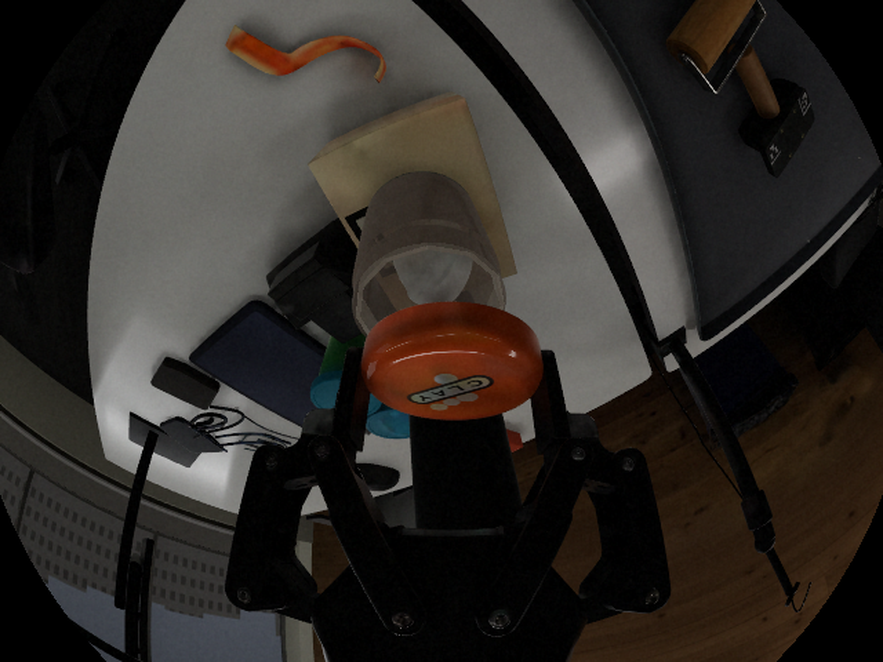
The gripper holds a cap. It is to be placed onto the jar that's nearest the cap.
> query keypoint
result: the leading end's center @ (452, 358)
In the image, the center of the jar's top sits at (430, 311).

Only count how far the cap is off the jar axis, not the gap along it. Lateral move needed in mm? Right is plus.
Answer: -6 mm
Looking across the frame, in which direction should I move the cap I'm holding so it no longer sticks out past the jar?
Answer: To the left.
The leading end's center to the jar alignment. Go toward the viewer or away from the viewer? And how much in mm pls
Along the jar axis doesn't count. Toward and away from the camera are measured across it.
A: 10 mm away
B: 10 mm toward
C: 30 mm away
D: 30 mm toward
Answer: B
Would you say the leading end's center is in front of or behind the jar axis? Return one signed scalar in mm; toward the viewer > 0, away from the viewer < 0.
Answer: -10
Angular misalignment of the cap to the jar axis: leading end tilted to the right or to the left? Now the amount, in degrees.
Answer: Right, 7.9°
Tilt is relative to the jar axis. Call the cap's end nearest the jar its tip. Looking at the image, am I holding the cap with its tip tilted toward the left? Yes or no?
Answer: No
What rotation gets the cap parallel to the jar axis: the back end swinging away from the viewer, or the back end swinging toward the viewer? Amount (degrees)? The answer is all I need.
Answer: Toward, 7.5°
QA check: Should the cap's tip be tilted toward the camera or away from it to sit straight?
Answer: The tip should be tilted 7.5° away from the camera.
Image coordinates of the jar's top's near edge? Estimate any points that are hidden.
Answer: (420, 246)
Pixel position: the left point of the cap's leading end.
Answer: (367, 359)
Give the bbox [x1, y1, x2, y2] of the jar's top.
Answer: [356, 246, 503, 358]
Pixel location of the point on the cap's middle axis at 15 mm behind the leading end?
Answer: (451, 391)
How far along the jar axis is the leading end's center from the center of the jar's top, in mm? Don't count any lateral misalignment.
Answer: 19 mm
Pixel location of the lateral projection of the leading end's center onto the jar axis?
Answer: (434, 344)
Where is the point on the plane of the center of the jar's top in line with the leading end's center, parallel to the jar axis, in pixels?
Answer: (447, 325)
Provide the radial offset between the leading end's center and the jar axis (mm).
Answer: 12 mm
